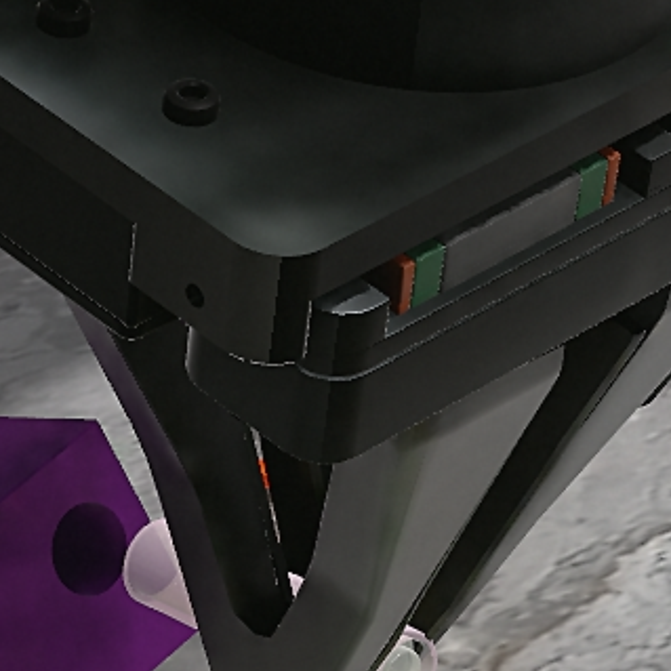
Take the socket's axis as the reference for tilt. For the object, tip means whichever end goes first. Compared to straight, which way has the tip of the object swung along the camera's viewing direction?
Toward the camera
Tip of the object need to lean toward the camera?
No
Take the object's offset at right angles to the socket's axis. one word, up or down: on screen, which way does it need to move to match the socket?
up
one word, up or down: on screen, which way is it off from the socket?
down
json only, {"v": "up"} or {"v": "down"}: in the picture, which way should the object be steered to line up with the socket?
{"v": "up"}
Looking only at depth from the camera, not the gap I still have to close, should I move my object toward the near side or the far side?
Toward the near side.
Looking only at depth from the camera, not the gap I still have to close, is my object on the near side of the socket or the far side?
It's on the far side.
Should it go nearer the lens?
Yes
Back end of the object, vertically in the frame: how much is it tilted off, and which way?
16°, down
